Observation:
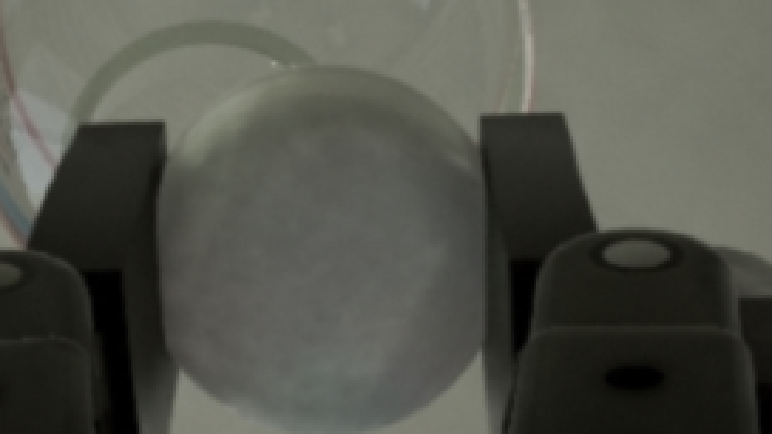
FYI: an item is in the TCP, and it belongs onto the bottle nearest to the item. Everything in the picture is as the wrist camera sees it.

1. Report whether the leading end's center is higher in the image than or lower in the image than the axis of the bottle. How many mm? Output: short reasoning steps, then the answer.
Leading end at [326, 232], bottle at [205, 202]
Gap along the axis ≈ 11.8 mm
Pushed straight on, it lands at [329, 196]
Its miss has a component of 5.8 px up in the image
Scale that way ≈ 11.23 px/mm
Offset = 5.8 / 11.23 = 0.5 mm
Answer: Higher, 0.5 mm

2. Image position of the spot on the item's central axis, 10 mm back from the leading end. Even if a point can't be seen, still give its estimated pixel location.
[323, 269]

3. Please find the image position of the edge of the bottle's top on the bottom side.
[207, 327]

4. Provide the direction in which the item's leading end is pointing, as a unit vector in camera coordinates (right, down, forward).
[0.00, -0.28, 0.96]
